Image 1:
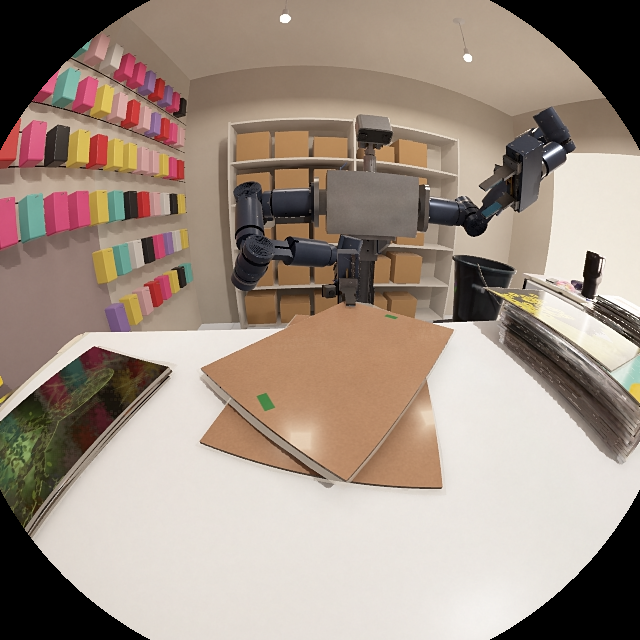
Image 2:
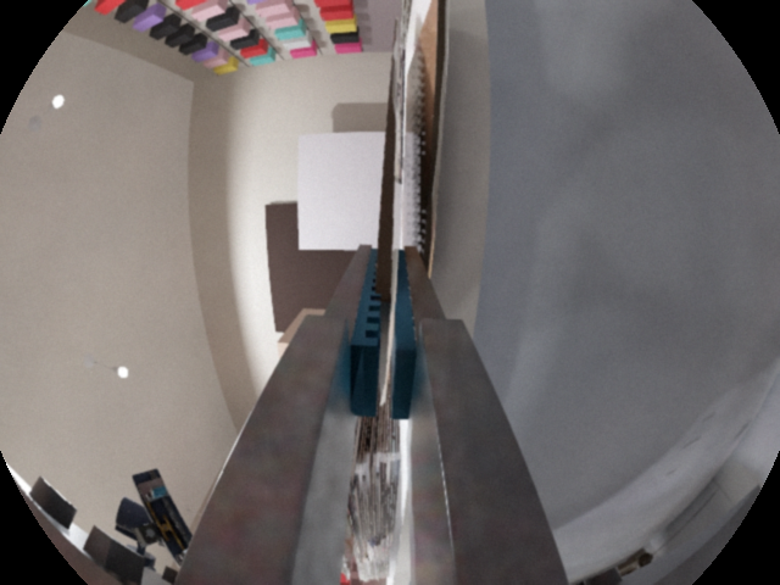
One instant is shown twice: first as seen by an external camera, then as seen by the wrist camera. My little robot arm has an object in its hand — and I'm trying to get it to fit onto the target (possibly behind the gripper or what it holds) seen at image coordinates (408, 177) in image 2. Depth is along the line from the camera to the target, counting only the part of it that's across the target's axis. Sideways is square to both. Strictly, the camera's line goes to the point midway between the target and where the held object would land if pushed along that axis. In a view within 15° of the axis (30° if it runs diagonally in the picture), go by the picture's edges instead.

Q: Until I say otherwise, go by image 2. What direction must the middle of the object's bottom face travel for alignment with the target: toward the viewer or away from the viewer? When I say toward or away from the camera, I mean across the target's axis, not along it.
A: Away
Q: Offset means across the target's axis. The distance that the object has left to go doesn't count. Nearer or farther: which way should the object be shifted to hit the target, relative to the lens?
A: Farther
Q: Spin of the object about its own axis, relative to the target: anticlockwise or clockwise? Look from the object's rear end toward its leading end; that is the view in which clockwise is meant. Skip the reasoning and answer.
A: Clockwise
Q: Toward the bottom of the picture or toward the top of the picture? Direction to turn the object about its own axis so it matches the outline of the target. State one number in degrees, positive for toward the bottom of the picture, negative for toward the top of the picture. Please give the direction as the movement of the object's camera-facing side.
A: -27
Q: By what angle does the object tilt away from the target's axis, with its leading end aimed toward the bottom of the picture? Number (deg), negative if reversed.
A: 1
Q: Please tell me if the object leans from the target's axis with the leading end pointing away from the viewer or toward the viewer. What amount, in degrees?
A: 1° away
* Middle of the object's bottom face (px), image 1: (349, 349)
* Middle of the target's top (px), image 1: (341, 368)
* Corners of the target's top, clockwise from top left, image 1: (296, 314), (414, 325), (443, 487), (198, 441)
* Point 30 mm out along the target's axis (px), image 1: (342, 347)
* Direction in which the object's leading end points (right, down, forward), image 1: [0.02, 0.91, 0.40]
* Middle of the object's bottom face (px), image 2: (393, 190)
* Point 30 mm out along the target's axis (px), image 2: (371, 176)
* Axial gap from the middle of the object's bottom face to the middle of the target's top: 11.7 mm
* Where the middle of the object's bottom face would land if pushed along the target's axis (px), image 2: (409, 191)
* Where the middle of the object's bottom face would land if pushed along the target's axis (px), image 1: (348, 357)
